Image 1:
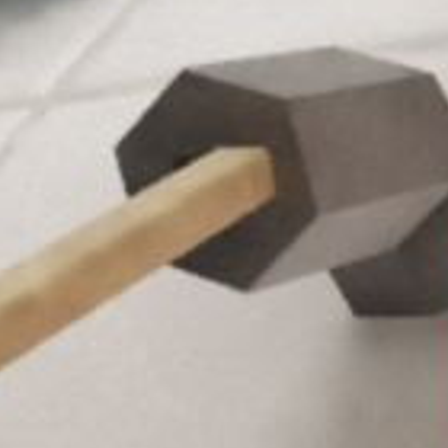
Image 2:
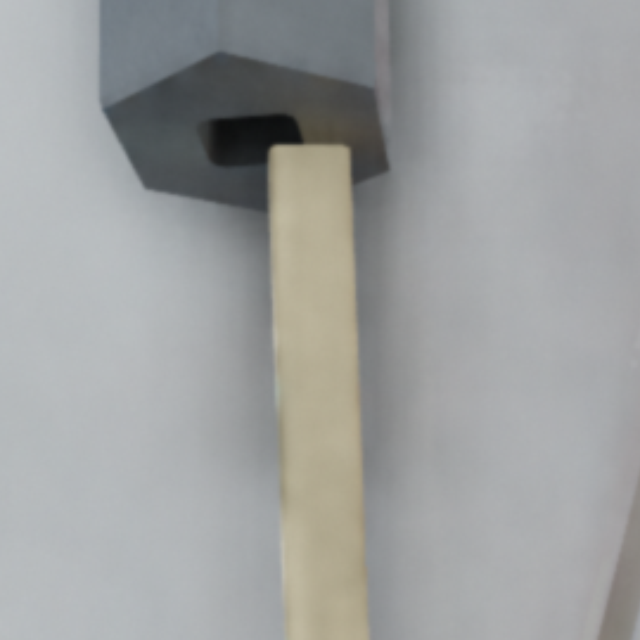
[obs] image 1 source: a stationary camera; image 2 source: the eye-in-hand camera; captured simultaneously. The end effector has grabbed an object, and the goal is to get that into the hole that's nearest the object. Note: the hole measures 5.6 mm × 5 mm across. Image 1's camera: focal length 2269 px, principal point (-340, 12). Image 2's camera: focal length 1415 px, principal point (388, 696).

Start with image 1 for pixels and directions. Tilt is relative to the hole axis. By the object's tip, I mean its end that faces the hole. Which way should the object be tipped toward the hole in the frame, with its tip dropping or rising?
dropping
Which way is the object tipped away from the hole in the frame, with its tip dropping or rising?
rising
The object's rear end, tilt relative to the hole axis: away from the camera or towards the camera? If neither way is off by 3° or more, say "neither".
neither
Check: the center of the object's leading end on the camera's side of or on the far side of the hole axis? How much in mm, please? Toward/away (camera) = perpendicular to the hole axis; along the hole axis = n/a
3.1 mm to the camera's side
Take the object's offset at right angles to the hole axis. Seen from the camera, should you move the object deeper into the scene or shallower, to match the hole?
Deeper
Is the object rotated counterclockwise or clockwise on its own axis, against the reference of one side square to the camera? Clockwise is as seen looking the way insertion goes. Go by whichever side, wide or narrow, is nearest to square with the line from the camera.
clockwise
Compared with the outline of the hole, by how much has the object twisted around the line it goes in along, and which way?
Clockwise, 12.8°.
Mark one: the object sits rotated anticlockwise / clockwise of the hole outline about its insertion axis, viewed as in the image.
clockwise
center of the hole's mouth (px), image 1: (212, 180)
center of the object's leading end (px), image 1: (243, 173)
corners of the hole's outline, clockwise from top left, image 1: (170, 156), (237, 138), (256, 205), (188, 221)
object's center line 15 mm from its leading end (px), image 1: (149, 229)
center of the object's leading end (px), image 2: (308, 158)
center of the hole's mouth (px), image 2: (252, 141)
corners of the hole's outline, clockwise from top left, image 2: (192, 120), (294, 112), (309, 161), (212, 168)
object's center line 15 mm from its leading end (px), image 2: (318, 429)
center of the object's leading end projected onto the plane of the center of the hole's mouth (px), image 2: (308, 138)
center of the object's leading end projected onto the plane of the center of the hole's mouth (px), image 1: (251, 172)
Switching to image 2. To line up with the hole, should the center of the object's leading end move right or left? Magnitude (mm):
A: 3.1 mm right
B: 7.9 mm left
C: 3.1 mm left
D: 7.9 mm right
C
